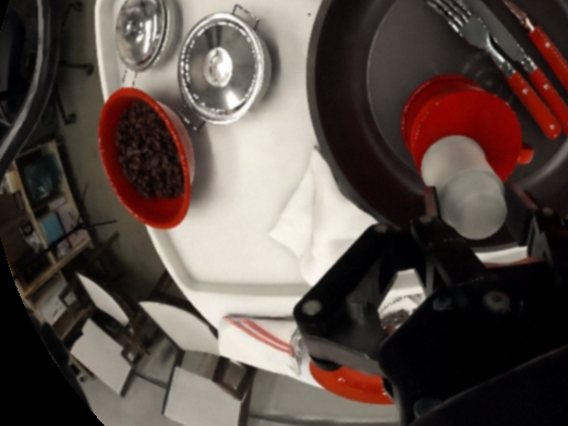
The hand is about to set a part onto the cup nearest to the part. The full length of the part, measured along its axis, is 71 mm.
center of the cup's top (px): (470, 147)
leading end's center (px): (453, 166)
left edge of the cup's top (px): (412, 148)
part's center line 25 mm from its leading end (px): (461, 181)
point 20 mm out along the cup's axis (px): (478, 156)
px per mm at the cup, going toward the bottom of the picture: 1.4
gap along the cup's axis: 0.4 mm
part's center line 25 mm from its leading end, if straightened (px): (461, 181)
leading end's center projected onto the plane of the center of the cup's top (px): (453, 166)
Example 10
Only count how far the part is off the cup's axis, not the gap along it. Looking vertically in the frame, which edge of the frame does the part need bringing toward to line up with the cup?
The top edge
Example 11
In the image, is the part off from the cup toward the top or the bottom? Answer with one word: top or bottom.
bottom
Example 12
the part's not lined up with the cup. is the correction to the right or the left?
to the right
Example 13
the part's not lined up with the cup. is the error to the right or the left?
to the left
